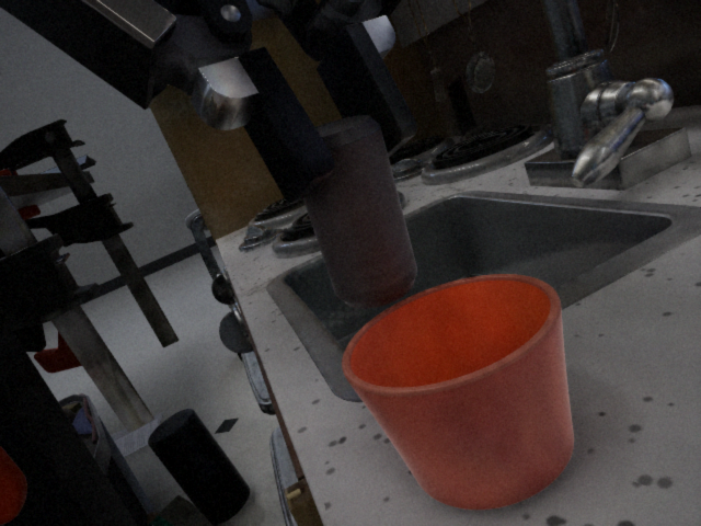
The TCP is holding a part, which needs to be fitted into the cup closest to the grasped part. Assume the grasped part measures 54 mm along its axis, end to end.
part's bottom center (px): [378, 289]
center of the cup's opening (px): [444, 324]
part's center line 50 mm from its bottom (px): [334, 140]
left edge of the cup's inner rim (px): [348, 360]
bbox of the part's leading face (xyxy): [341, 270, 415, 309]
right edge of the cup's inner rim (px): [542, 287]
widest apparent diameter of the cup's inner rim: 211 px
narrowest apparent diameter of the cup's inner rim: 90 px
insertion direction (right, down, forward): [0.37, 0.89, 0.26]
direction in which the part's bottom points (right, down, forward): [0.28, 0.88, 0.38]
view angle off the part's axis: 64°
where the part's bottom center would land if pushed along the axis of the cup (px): [381, 297]
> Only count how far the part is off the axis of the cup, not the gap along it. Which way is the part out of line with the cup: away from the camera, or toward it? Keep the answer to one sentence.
It is out of line away from the camera.
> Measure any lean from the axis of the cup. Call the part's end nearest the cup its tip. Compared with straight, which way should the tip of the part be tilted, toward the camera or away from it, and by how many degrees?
Toward the camera, 7°
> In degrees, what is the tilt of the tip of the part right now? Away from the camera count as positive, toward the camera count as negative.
+7°
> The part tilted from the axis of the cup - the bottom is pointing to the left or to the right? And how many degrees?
left, 5°
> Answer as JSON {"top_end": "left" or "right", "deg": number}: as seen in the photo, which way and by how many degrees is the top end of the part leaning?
{"top_end": "right", "deg": 5}
